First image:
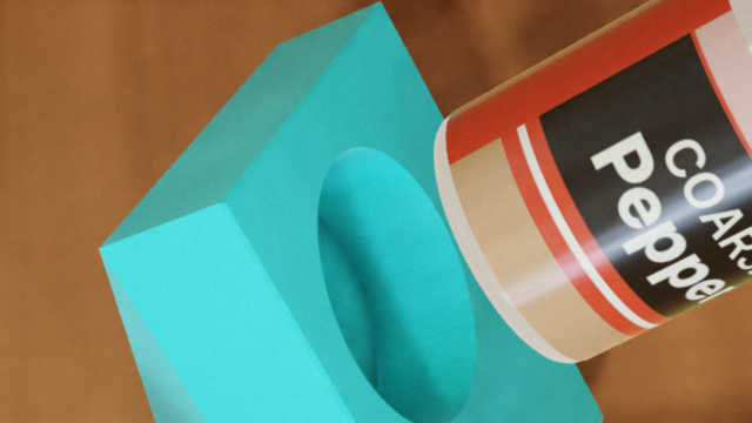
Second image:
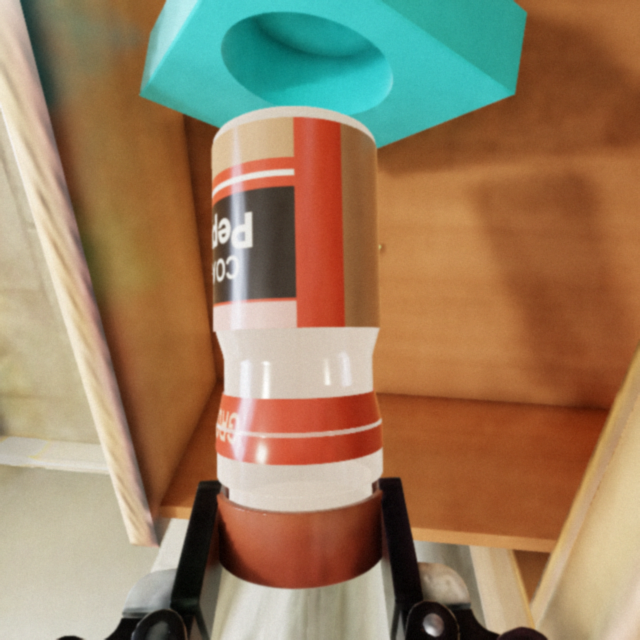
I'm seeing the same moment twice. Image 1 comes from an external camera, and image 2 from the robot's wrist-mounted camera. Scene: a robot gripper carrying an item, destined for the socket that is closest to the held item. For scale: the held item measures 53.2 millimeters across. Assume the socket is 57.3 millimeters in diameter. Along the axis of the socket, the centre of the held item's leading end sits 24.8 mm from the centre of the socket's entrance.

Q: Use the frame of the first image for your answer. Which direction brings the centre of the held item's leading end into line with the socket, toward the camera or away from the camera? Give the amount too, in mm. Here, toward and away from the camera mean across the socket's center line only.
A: 2.0 mm away
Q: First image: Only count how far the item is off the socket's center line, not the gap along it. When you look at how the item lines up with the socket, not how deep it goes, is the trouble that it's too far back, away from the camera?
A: No
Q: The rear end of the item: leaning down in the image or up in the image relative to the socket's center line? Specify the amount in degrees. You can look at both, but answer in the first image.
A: 9° up
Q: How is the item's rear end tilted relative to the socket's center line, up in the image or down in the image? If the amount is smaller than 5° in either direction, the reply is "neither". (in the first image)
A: Up
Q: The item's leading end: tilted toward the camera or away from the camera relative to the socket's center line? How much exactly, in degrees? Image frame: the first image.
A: 5° toward
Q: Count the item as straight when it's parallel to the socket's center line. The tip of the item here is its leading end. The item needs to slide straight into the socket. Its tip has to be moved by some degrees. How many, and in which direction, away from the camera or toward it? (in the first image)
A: 5 degrees, away from the camera.
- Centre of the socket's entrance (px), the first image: (401, 284)
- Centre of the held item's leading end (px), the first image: (503, 243)
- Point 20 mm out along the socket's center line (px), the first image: (488, 256)
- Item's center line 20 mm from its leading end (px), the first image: (594, 196)
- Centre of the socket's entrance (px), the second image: (307, 73)
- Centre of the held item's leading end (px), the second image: (294, 141)
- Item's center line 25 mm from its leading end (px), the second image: (296, 217)
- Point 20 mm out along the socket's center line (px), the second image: (297, 131)
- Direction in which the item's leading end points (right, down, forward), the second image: [-0.02, -1.00, 0.05]
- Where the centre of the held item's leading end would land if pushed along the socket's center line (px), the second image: (306, 68)
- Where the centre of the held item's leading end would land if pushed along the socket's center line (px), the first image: (394, 279)
